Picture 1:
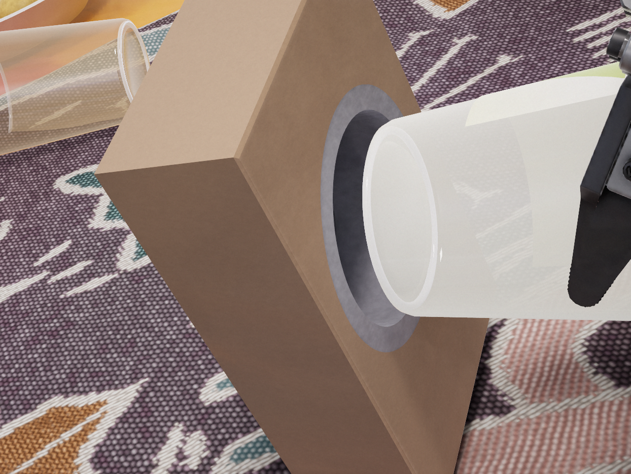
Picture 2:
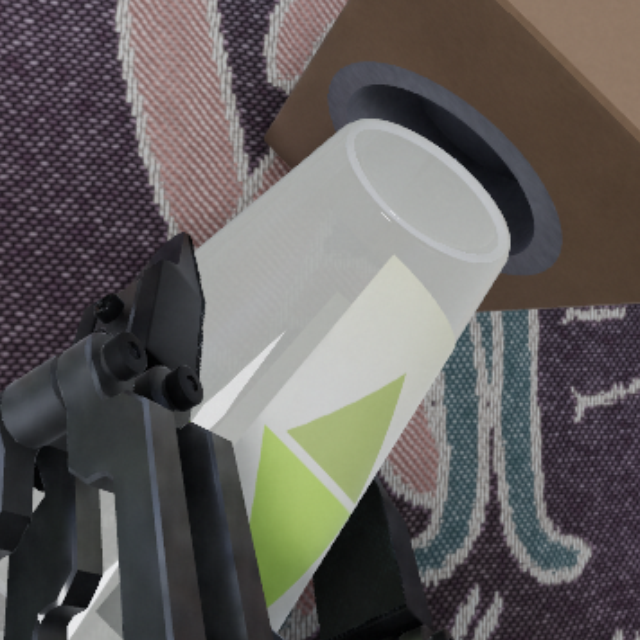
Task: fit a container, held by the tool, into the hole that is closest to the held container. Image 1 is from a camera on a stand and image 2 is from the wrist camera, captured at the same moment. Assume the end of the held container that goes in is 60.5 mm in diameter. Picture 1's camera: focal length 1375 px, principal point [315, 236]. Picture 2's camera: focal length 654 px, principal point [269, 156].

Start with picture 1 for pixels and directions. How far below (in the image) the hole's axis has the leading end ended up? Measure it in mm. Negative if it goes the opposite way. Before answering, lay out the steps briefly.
Leading end at [395, 221], hole at [380, 217]
Gap along the axis ≈ 3.3 mm
Pushed straight in, it lands at [384, 222]
Its miss has a component of 5.3 px toward the bottom of the picture
Scale that way ≈ 3.54 px/mm
Offset = 5.3 / 3.54 = 1.5 mm
So: 1.5
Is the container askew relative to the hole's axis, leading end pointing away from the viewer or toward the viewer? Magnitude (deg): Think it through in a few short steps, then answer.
If it were straight, the container would be seen about 67° from end-on
It's seen about 69° from end-on
Its back end leans 69 - 67 = 2° away from the viewer, so its leading end points toward the viewer
So: Toward, 2 degrees
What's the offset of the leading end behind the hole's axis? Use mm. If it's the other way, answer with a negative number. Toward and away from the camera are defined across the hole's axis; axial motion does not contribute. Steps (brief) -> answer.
Picture 1: leading end at [395, 221], hole at [380, 217]
Picture 2: leading end at [421, 186], hole at [431, 173]
Let g be the gap along the axis, d the offset away from picture 1's camera, and s the offset downward in picture 1
s ≈ 1.5 mm
In picture 1 it looks 4.1 mm out along the axis: 0.92 g + 0.4 d = 4.1
In picture 2 it looks 0.4 mm across the axis (right is positive): 0.62 d - 0.79 s = 0.4
Solving: g = 3.3 mm, d = 2.6 mm
So: 2.6
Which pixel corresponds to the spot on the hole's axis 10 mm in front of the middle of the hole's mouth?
[413, 214]
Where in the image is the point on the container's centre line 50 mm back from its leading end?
[569, 199]
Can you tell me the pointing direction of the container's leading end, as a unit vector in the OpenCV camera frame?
[-0.90, 0.12, 0.41]
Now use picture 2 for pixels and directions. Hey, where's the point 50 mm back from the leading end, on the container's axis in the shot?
[304, 325]
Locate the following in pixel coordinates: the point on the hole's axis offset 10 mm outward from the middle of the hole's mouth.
[408, 198]
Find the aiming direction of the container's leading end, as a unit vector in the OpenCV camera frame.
[0.66, -0.69, 0.31]
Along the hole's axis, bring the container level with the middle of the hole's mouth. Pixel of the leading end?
[429, 178]
